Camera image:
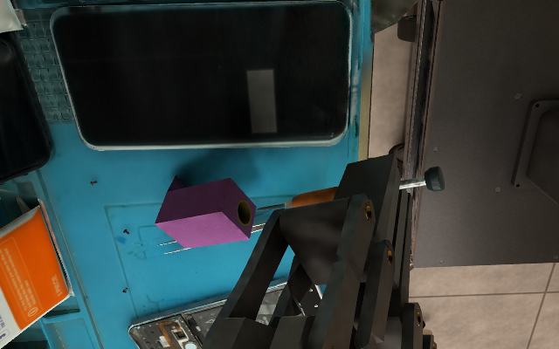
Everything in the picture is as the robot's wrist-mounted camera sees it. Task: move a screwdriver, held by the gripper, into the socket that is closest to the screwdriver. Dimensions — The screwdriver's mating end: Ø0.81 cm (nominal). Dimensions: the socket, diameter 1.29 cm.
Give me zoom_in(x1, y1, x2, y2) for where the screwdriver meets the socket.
zoom_in(220, 140, 320, 240)
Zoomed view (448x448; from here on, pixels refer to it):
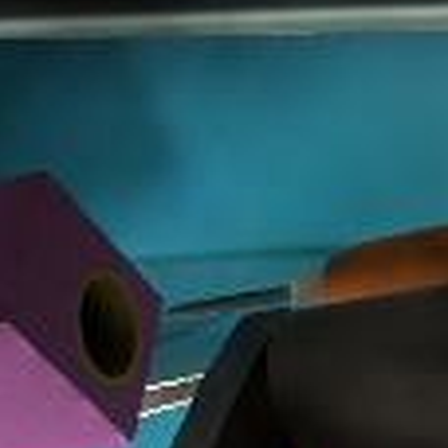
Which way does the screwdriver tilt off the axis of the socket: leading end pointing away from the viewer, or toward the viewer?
Away
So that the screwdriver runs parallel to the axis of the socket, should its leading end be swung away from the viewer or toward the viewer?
Toward
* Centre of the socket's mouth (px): (108,327)
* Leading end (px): (163,314)
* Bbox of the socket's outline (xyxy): [80, 277, 135, 377]
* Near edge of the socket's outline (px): (81,332)
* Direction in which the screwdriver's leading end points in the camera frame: [-0.83, 0.19, 0.53]
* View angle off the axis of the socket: 58 degrees
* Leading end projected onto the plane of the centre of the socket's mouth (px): (107,324)
